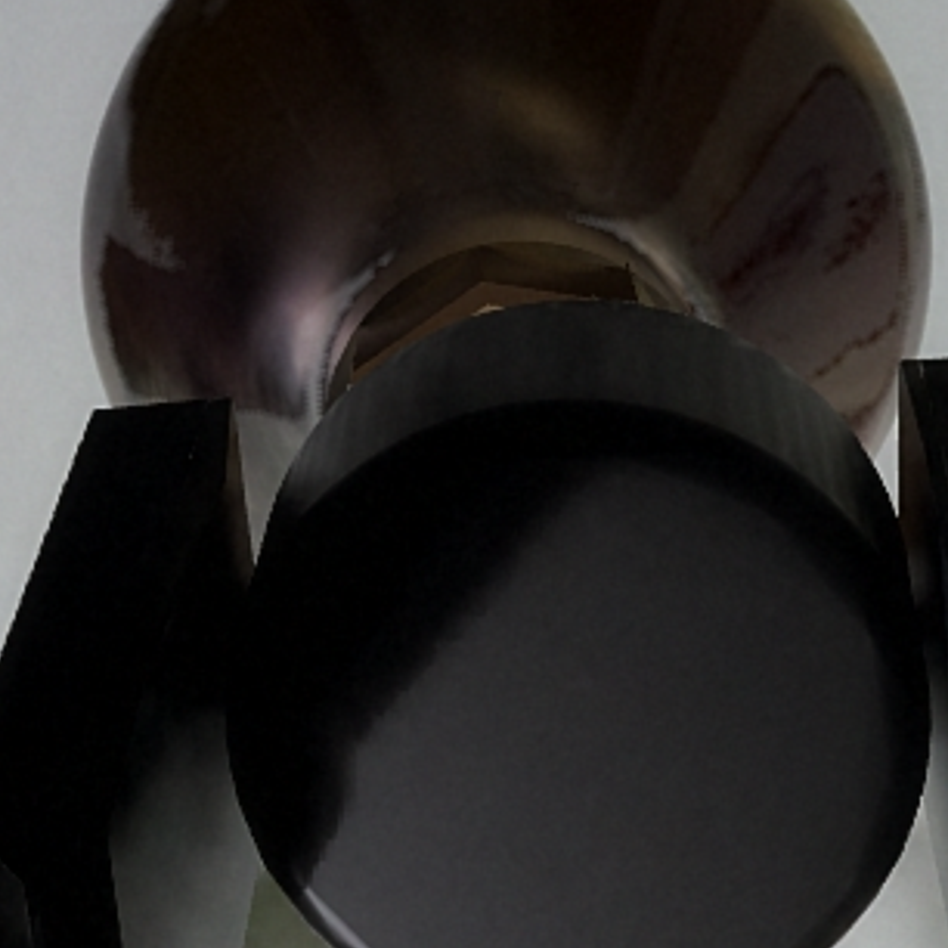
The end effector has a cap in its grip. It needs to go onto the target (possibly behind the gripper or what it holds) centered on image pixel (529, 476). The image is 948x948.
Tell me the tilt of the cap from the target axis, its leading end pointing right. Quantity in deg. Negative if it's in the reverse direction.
4
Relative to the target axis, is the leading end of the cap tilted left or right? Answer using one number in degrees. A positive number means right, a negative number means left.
4
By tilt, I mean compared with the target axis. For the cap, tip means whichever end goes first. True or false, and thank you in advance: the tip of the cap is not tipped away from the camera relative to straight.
True
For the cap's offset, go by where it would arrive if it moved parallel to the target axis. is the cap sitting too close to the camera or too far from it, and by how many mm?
too close to the camera, 6.2 mm
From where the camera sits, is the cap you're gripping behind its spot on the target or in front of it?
In front
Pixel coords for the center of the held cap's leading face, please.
(581, 606)
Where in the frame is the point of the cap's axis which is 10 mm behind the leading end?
(577, 695)
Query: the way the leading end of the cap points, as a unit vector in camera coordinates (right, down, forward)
[0.08, -0.31, 0.95]
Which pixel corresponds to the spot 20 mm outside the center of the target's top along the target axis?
(540, 584)
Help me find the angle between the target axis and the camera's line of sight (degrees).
18
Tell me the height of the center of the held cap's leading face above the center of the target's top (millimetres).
41.1
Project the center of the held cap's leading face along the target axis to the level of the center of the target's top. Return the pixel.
(549, 377)
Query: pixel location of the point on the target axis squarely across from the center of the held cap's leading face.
(555, 732)
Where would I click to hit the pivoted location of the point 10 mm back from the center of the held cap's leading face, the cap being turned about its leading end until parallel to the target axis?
(592, 684)
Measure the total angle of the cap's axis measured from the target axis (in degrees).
5
